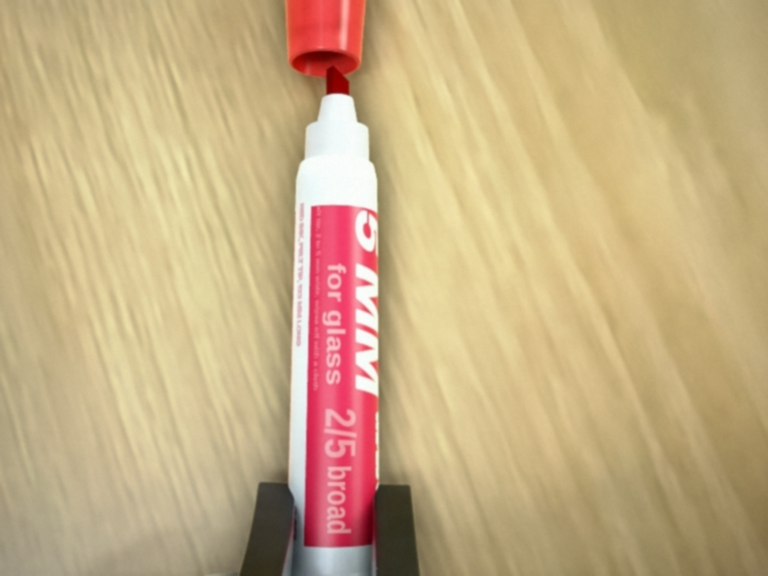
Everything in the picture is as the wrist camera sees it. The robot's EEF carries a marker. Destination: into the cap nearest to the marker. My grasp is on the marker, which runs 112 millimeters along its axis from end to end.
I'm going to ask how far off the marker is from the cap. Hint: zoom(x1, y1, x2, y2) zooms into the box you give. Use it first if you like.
zoom(220, 0, 430, 210)
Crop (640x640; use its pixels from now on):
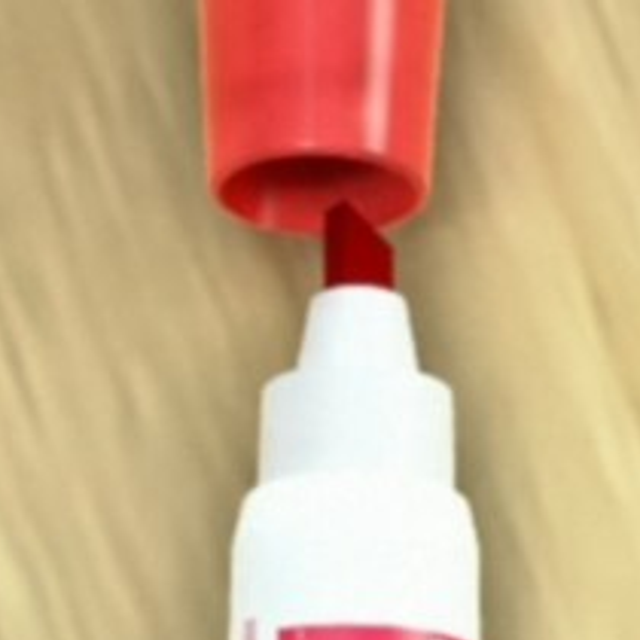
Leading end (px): [349, 209]
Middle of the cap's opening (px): [317, 194]
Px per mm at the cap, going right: 14.7
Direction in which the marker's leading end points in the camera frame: [0.00, -0.99, 0.15]
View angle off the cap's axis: 67 degrees
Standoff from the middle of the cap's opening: 1 mm
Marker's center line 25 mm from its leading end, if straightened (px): [344, 566]
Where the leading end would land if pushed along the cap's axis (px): [349, 194]

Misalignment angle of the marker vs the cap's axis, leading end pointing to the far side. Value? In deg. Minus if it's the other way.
0
